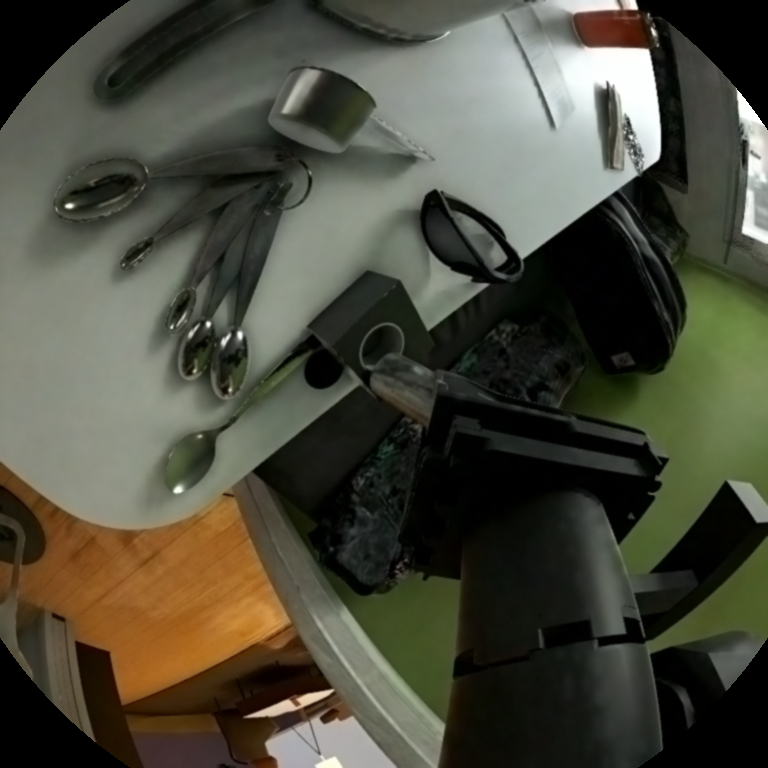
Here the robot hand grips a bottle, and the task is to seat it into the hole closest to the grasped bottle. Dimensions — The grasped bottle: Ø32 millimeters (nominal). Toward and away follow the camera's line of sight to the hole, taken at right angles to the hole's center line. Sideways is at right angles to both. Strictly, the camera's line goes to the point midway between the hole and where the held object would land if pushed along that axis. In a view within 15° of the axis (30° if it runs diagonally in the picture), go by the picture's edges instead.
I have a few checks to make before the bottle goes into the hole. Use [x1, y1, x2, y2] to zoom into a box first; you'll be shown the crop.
[320, 300, 460, 440]
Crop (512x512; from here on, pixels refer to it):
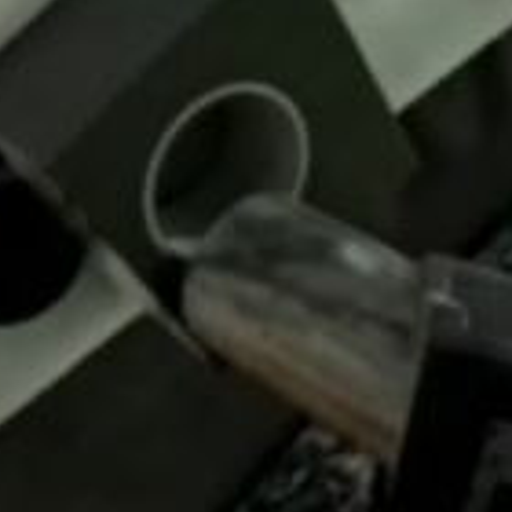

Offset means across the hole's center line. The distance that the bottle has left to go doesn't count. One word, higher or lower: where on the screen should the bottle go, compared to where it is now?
higher

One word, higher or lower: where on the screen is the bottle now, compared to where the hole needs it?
lower

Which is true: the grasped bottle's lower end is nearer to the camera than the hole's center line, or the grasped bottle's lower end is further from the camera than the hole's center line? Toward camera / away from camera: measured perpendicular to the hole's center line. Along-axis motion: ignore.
Further

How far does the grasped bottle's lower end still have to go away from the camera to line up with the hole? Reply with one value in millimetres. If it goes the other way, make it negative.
-14.9

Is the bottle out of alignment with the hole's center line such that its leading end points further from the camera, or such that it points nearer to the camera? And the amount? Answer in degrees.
Nearer, 5°

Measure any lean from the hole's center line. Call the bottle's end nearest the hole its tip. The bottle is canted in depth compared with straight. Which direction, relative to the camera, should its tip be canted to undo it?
Away from the camera

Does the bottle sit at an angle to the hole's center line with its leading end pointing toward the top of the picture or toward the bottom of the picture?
Down

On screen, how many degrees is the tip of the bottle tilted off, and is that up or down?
3°, down
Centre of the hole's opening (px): (229, 178)
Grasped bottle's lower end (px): (249, 272)
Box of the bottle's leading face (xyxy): [182, 192, 310, 348]
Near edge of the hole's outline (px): (171, 137)
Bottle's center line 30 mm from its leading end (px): (365, 341)
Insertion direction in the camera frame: [-0.57, -0.44, 0.69]
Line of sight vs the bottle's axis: 51°
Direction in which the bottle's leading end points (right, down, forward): [-0.66, -0.42, 0.63]
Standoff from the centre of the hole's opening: 2.6 mm
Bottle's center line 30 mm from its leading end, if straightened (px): (351, 345)
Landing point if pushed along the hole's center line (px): (241, 266)
